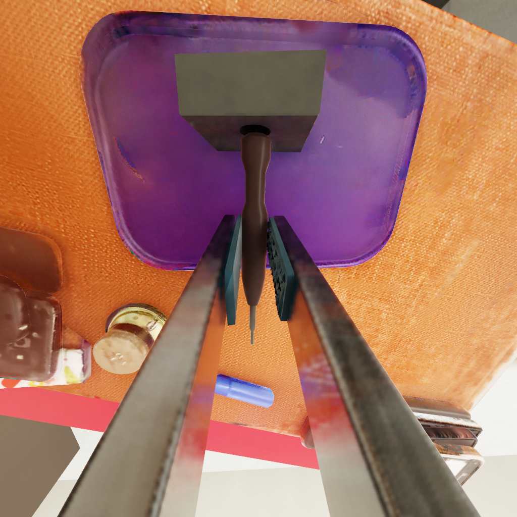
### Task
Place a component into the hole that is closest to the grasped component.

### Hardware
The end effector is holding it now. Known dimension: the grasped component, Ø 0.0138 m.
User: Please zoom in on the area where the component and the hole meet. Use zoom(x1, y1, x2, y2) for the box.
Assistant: zoom(190, 100, 340, 250)
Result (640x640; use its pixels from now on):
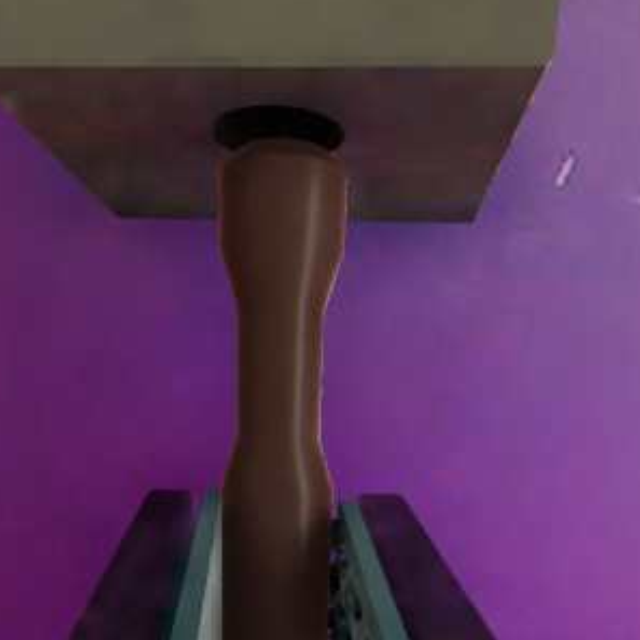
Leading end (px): (283, 156)
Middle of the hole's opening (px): (278, 135)
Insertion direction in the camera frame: [0.04, -0.96, -0.29]
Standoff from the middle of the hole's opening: 2.6 mm
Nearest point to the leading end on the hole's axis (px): (277, 162)
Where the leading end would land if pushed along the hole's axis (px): (284, 128)
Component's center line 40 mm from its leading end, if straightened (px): (273, 532)
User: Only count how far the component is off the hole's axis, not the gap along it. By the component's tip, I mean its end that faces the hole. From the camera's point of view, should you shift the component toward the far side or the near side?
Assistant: The far side
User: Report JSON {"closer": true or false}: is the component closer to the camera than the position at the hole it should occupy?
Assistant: {"closer": true}
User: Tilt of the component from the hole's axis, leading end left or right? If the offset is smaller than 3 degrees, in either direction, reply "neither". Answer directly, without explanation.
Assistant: neither
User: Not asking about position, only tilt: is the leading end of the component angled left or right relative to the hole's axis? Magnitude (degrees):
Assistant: Left, 1 degree
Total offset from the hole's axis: 1.9 mm
